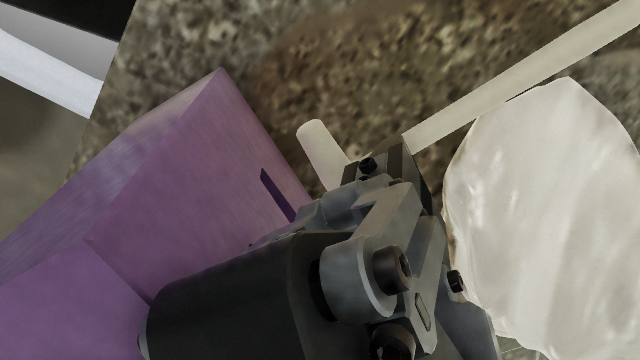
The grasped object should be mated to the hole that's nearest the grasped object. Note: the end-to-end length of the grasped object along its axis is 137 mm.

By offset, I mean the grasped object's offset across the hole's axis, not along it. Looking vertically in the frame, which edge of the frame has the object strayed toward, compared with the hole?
The top edge
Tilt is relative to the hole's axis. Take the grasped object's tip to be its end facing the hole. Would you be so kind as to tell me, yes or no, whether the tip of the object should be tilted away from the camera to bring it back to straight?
Yes
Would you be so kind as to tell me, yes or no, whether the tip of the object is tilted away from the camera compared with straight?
No
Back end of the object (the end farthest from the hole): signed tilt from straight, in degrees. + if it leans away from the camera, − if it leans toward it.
4°
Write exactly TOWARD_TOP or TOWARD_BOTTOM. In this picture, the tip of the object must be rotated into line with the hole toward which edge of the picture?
TOWARD_TOP
